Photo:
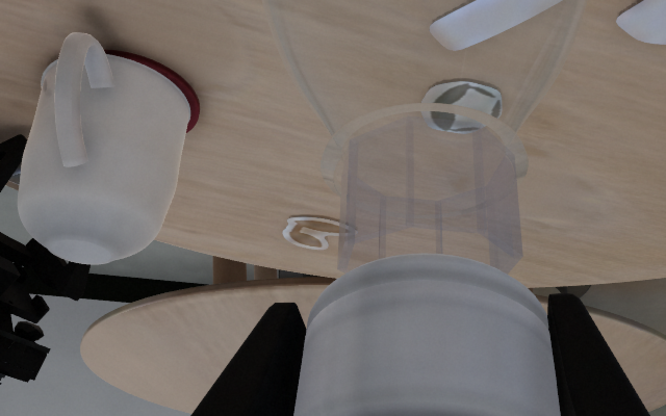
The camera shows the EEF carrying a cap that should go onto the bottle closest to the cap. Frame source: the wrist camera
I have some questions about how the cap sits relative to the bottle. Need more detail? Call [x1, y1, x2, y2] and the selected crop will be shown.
[220, 86, 550, 416]
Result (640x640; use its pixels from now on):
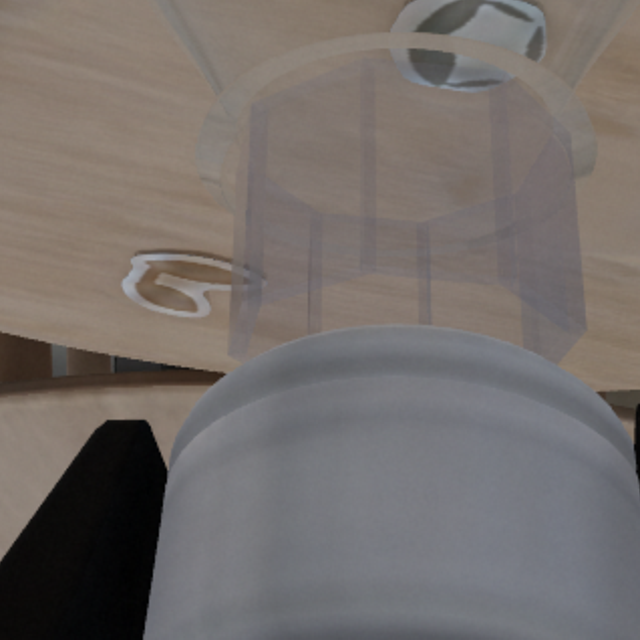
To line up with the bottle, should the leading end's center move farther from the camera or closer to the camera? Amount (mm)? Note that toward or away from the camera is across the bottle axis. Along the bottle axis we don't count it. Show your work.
Leading end at [400, 452], bottle at [400, 343]
Gap along the axis ≈ 9.1 mm
Pushed straight on, it lands at [398, 334]
Its miss has a component of 9.6 px closer to the camera
Scale that way ≈ 5.28 px/mm
Offset = 9.6 / 5.28 = 1.8 mm
Answer: Farther, 1.8 mm
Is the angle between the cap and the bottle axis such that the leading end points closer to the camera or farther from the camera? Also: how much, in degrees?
Farther, 16°
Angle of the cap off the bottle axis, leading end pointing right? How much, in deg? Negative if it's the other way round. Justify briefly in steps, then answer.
Leading end at [400, 452]
10 mm back along its center line: [400, 578]
If it were straight, that would be at [402, 593]
The difference has a component of 1.9 px left
At about 15.03 px/mm, that's 1.9 / 15.03 = 0.1 mm
Its back end leans asin(0.1 / 10) = 1° that way, so its leading end points right
Answer: 1
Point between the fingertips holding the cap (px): [392, 463]
